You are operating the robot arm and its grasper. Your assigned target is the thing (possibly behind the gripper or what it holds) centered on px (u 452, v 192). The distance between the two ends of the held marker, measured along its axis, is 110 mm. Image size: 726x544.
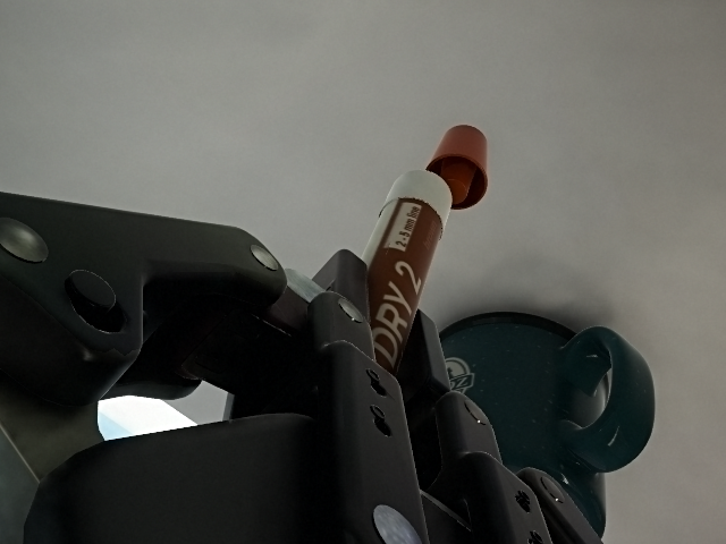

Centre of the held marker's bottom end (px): [421, 196]
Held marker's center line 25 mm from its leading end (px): [404, 242]
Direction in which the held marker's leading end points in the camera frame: [0.24, -0.56, 0.79]
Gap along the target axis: 4 mm
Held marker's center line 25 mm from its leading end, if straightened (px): [406, 246]
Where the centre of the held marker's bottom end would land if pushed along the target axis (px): [423, 188]
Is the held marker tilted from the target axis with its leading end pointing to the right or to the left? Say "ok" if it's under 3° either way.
ok
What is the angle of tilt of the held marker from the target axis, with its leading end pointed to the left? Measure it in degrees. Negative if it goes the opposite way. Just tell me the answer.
-2
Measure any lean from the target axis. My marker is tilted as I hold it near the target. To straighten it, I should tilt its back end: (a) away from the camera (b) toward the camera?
a
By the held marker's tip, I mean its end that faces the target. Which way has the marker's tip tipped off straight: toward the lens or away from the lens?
Away from the lens, by 2°.
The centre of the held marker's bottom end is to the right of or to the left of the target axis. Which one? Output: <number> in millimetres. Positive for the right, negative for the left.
-8
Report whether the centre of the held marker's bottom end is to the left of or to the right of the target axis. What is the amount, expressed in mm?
8 mm left
